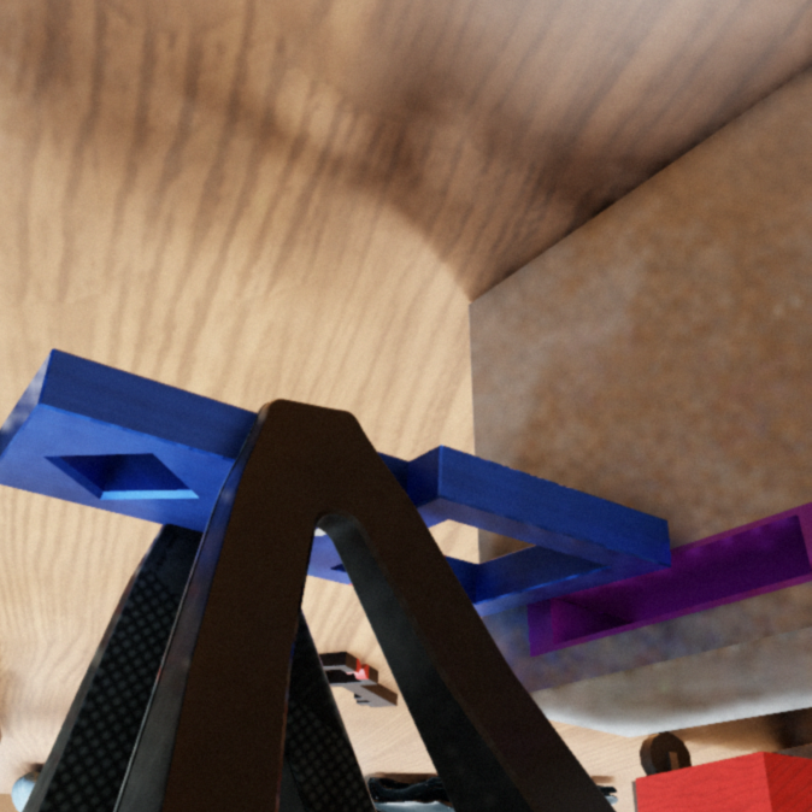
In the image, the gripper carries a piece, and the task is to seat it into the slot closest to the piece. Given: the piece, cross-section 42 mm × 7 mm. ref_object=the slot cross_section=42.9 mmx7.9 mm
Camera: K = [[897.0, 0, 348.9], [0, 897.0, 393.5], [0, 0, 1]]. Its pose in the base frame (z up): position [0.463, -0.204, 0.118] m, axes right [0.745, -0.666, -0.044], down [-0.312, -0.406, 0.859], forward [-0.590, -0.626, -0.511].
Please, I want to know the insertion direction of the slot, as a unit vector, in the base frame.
[0.21, -0.98, 0.00]
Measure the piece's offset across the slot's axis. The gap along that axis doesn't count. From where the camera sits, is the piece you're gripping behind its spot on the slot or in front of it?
Behind
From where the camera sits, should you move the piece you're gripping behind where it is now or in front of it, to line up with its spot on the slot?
In front
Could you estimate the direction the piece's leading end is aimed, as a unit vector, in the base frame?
[0.29, -0.96, 0.00]
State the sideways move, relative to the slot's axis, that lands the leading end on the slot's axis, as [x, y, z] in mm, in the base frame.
[16.0, 3.5, 5.7]
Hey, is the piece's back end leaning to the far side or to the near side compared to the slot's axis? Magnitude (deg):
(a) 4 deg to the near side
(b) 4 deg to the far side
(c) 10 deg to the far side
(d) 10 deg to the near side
b
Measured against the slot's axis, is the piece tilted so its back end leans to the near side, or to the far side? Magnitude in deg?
4 deg to the far side
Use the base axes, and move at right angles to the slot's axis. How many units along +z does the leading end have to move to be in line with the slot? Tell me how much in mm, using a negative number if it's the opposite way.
5.7
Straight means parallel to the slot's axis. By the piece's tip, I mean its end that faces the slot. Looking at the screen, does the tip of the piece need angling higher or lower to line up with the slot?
Lower
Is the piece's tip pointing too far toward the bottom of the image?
No
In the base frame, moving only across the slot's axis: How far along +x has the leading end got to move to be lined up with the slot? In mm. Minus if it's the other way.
16.0
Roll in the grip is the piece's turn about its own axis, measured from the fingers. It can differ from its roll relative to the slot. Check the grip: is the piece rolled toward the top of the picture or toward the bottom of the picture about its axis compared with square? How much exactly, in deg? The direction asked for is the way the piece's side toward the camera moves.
6 deg down
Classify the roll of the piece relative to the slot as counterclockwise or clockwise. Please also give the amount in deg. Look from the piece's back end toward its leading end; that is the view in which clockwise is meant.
5 deg clockwise
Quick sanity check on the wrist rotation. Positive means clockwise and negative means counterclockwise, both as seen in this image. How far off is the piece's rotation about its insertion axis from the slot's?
5°
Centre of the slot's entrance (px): (663, 586)
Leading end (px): (565, 573)
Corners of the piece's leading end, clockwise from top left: (481, 577), (668, 519), (673, 567), (481, 616)
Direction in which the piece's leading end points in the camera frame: [0.85, 0.30, 0.43]
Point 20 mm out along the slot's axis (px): (566, 551)
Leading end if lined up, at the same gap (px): (655, 583)
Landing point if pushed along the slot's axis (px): (572, 575)
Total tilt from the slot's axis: 5 deg
